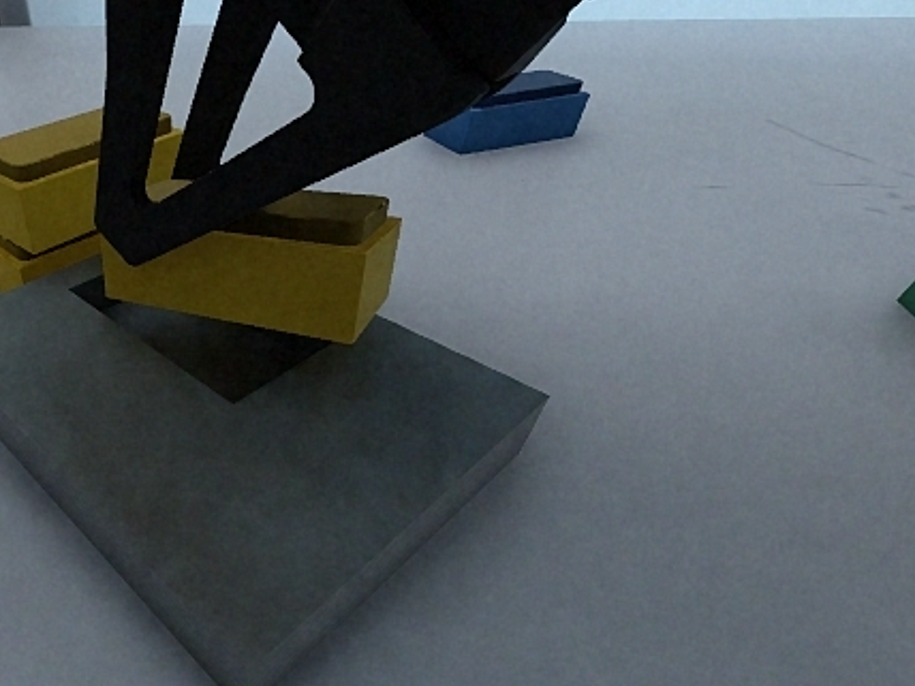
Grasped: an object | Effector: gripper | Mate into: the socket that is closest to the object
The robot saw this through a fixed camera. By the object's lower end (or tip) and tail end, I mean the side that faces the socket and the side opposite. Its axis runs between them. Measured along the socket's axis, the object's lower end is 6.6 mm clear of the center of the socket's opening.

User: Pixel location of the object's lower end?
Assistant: (244, 297)
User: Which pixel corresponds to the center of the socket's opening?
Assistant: (193, 311)
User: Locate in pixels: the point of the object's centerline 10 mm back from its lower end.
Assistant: (246, 257)
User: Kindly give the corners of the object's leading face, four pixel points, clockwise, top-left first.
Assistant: (105, 297), (168, 264), (388, 297), (352, 345)
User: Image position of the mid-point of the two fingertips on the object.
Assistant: (152, 228)
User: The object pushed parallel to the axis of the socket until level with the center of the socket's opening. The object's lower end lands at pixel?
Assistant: (243, 320)
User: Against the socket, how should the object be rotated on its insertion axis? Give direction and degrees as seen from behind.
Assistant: Clockwise 21°
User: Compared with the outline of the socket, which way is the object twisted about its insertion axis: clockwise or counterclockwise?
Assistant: It's twisted counterclockwise.
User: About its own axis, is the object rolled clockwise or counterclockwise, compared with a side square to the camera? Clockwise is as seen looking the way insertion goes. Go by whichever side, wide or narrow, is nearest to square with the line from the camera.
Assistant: Clockwise
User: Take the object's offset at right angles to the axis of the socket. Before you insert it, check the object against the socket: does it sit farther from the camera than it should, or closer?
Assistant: Closer
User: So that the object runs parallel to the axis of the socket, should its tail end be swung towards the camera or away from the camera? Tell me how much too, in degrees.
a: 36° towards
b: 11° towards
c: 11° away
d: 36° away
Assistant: b
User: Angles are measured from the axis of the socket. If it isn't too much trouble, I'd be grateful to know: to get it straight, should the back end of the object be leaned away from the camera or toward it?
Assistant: Toward
